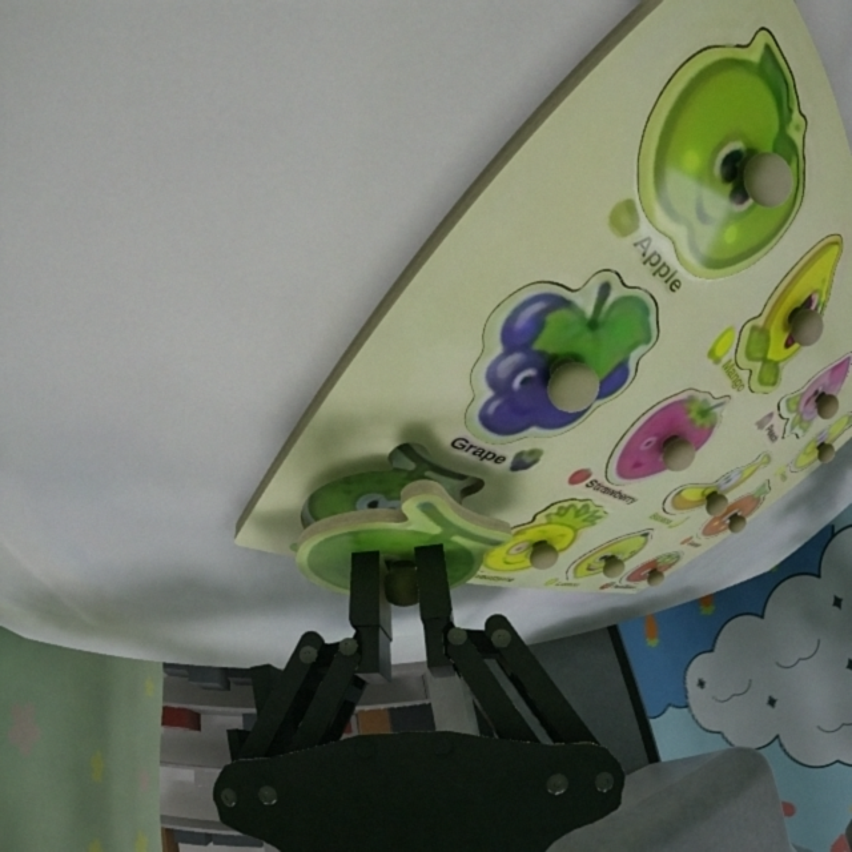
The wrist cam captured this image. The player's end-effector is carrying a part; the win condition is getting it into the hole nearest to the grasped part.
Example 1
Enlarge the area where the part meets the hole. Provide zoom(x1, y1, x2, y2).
zoom(160, 300, 560, 700)
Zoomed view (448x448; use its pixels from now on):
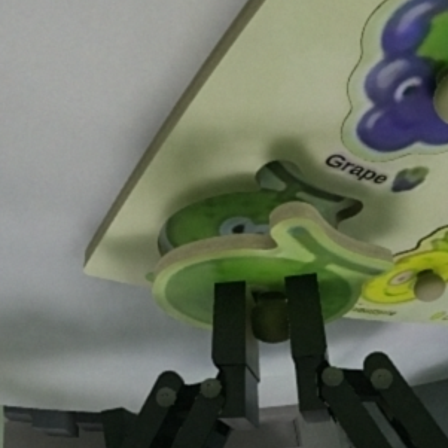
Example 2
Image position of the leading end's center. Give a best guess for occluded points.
[269, 276]
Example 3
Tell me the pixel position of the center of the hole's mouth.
[259, 234]
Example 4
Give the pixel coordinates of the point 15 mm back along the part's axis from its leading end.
[273, 333]
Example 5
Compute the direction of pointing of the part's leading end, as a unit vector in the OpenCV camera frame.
[-0.08, -0.73, 0.68]
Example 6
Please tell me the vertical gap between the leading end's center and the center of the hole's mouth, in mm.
19.9 mm
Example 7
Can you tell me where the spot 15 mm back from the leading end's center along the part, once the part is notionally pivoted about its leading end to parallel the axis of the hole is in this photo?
[278, 332]
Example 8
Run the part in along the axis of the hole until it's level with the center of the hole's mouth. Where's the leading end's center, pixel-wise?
[260, 211]
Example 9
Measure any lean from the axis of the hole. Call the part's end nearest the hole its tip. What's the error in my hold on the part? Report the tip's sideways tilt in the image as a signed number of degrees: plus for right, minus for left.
5°
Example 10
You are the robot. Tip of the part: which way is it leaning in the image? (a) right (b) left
a
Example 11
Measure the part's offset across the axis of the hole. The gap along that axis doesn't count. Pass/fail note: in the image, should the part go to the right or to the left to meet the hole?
To the left
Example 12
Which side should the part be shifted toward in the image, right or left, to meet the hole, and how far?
Left, 1.0 mm
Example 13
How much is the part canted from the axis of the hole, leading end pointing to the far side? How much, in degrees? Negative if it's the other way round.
1
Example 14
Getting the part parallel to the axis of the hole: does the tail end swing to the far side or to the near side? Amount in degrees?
Far side, 1°
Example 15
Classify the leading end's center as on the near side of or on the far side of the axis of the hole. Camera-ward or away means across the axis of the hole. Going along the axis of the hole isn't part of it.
Near side
